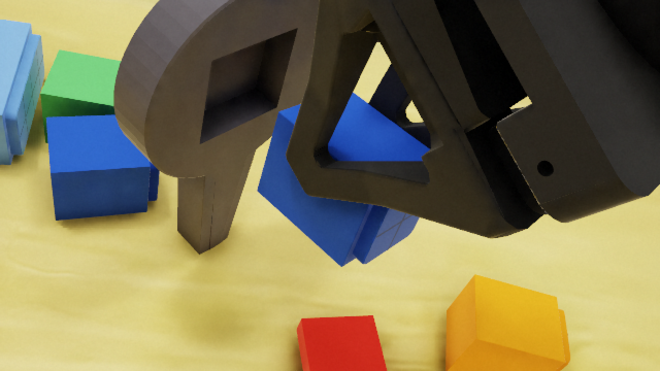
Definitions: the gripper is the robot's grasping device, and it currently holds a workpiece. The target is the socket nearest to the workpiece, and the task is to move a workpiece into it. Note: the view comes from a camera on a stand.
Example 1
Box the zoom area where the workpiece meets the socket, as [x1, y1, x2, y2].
[120, 0, 460, 340]
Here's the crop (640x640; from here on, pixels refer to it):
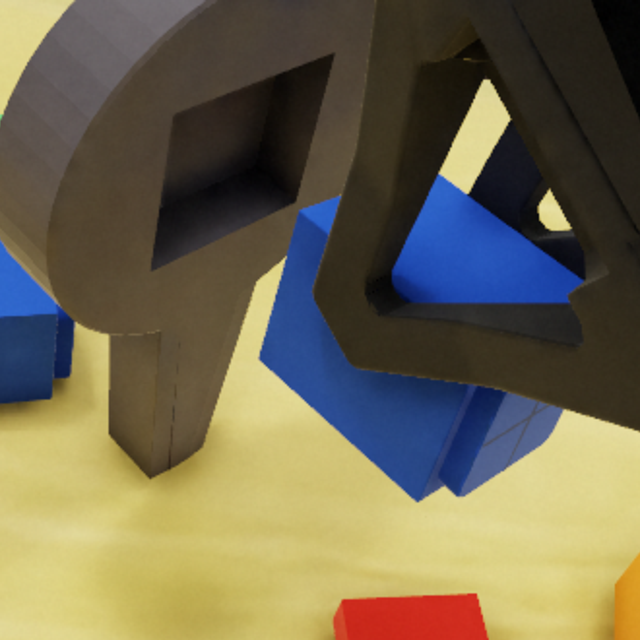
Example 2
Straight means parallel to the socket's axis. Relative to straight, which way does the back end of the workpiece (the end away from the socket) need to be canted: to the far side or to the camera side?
Far side
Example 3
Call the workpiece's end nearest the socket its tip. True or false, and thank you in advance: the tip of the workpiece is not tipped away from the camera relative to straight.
False
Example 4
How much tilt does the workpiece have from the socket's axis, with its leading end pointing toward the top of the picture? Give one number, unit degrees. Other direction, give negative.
-3
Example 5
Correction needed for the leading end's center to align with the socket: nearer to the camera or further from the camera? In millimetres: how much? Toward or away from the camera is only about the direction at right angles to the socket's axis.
1 mm further
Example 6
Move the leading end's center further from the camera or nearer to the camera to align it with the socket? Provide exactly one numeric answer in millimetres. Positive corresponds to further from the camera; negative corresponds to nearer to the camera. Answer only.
1
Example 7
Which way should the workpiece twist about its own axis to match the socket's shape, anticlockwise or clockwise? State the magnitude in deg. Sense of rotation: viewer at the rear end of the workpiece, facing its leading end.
7° anticlockwise
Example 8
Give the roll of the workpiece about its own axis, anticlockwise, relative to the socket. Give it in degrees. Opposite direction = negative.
-7
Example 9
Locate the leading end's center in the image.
(343, 261)
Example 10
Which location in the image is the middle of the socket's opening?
(241, 163)
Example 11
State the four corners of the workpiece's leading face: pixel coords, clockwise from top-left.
(298, 209), (429, 164), (380, 304), (257, 360)
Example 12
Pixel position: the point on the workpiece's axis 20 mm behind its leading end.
(426, 329)
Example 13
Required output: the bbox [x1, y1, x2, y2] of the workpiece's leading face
[257, 164, 429, 360]
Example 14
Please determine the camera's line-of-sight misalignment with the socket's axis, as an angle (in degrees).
60
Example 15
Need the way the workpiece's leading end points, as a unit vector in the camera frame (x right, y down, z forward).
[-0.70, -0.59, 0.40]
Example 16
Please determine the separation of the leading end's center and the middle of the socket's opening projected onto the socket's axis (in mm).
28
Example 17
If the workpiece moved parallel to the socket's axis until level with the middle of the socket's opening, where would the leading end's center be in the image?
(236, 164)
